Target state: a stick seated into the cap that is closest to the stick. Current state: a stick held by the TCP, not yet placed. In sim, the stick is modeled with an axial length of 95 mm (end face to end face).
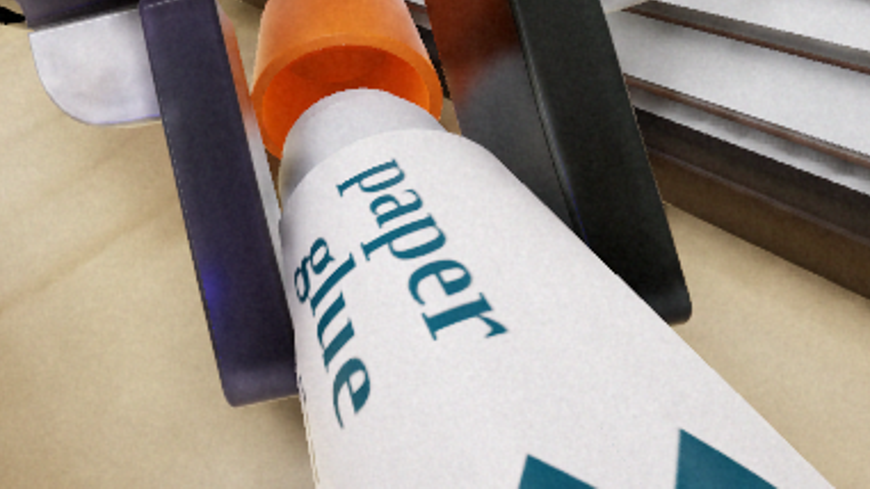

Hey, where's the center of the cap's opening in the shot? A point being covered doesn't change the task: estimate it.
[343, 113]

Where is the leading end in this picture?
[355, 156]

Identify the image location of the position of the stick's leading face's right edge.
[427, 141]

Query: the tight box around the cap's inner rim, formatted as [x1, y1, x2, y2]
[261, 44, 429, 169]

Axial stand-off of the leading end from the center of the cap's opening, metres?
0.0053 m

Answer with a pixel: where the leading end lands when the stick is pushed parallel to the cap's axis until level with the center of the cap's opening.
[351, 130]

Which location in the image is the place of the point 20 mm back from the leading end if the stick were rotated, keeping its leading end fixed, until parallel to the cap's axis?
[374, 289]

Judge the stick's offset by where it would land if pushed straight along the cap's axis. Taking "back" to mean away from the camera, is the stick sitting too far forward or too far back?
too far back

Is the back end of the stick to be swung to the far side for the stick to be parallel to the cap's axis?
yes

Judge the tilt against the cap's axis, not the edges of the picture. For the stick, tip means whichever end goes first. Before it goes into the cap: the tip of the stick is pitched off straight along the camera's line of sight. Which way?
Away from the lens

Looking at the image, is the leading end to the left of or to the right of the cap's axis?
right

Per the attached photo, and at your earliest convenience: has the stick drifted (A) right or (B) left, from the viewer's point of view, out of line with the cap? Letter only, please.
A

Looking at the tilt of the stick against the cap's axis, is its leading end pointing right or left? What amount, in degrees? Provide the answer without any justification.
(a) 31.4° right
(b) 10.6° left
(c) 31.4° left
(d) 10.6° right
b

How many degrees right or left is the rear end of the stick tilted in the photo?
10.6° right.
